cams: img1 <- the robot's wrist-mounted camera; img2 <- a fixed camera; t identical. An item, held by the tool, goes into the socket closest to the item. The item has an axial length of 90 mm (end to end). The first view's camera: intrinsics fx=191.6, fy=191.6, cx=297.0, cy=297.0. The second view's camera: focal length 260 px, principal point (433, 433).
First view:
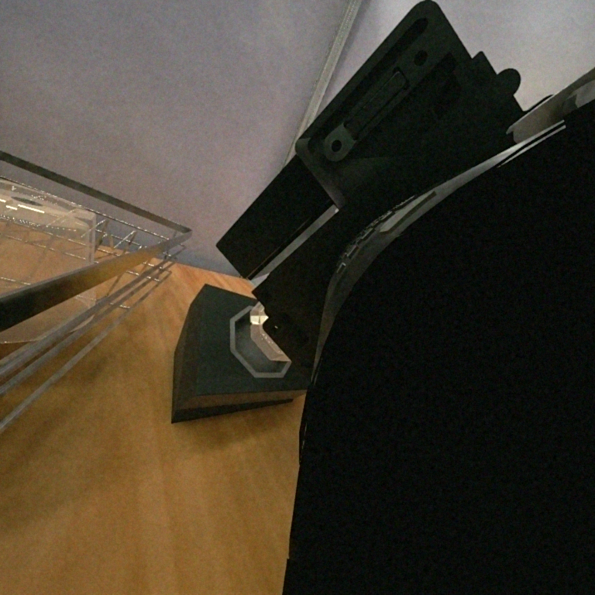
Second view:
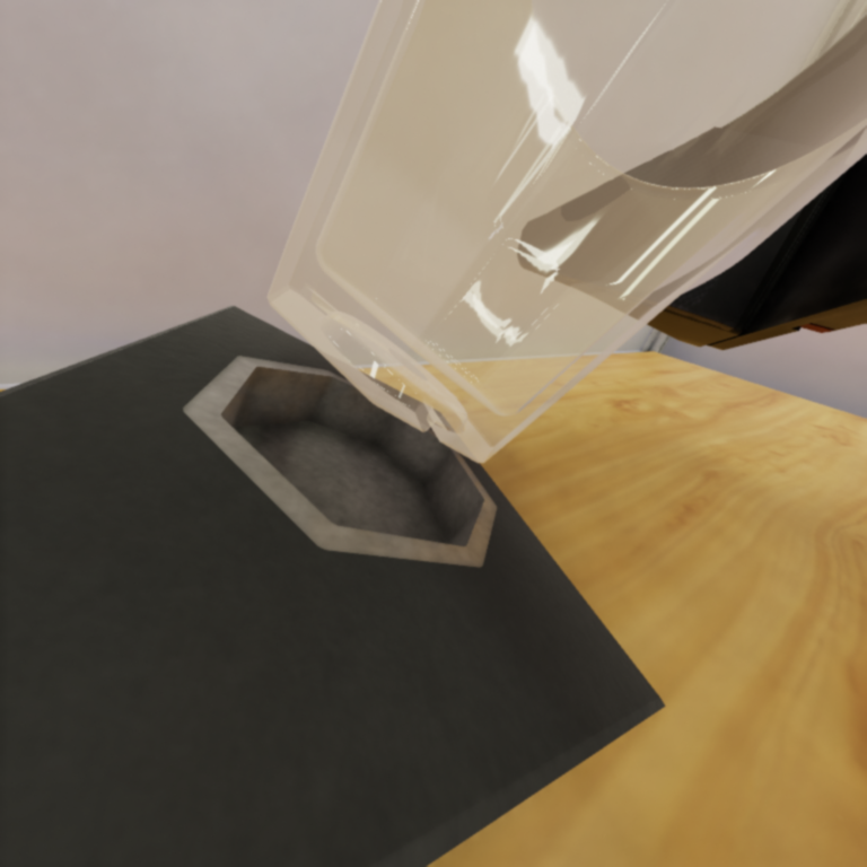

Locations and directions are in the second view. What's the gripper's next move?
Tilt the item's back end 6° to the left, pivoting on its leading end. Move the item 4 mm to the right and 2 mm nearer to the camera. Then push it straight in.
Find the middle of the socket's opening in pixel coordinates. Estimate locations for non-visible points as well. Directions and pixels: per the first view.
(265, 339)
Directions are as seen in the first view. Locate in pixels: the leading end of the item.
(277, 329)
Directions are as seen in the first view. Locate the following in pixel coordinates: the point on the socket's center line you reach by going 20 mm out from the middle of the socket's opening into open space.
(276, 330)
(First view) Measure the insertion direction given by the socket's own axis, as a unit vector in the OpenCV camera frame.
[-0.66, 0.54, 0.52]
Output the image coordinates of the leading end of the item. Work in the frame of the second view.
(400, 375)
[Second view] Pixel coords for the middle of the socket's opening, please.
(381, 438)
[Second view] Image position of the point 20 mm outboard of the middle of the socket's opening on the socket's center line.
(418, 378)
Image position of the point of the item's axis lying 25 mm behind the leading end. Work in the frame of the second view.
(460, 294)
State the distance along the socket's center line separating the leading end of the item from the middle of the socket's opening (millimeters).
18 mm
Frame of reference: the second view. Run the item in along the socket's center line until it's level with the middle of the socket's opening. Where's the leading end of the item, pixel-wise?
(368, 427)
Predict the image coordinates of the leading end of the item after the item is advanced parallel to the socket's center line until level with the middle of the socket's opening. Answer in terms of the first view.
(267, 337)
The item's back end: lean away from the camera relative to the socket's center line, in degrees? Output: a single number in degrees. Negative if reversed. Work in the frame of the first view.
-5
